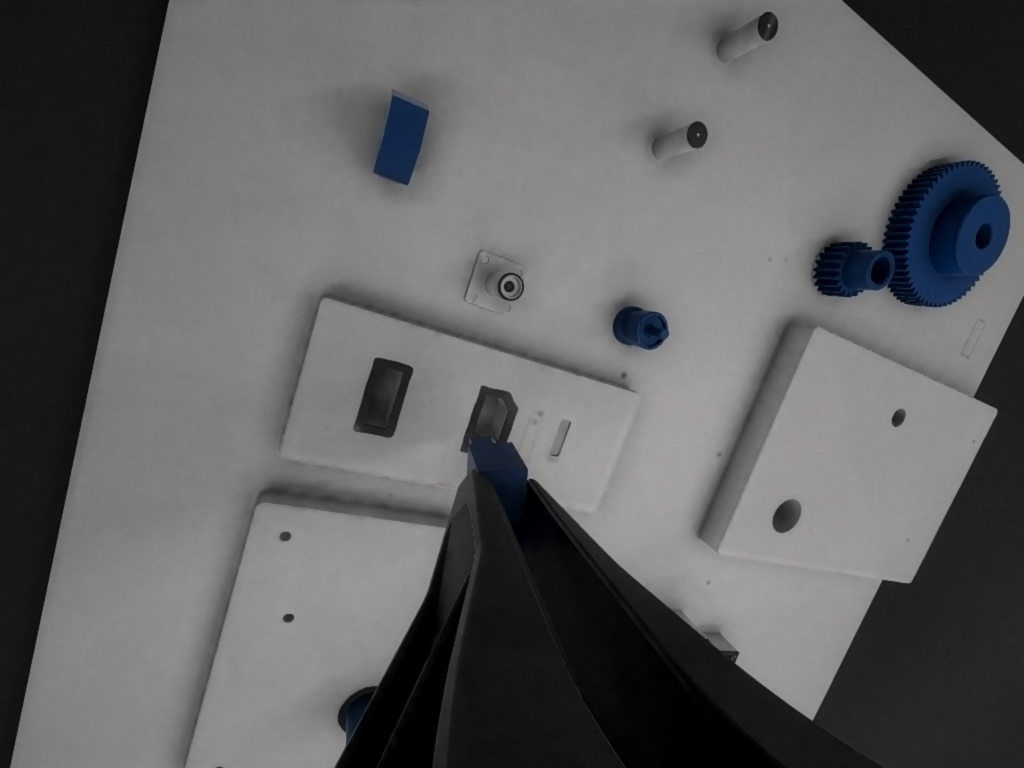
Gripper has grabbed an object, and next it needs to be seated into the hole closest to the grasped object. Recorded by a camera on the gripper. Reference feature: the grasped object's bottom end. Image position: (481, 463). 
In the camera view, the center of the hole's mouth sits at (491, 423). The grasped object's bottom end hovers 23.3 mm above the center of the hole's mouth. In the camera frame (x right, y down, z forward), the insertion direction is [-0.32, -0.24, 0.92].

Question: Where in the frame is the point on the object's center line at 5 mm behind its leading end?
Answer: (484, 470)
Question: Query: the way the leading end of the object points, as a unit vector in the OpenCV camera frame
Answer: [-0.23, -0.26, 0.94]
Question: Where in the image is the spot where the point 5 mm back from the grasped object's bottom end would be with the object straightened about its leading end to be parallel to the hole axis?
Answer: (486, 470)
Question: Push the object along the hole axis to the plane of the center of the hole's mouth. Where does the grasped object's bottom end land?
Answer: (463, 435)
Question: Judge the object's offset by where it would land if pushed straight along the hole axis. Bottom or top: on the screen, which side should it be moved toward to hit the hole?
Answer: top
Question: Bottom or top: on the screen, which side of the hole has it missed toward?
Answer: bottom
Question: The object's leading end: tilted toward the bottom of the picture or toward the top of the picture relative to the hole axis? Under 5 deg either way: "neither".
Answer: neither
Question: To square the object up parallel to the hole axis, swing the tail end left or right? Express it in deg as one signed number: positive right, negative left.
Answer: 5
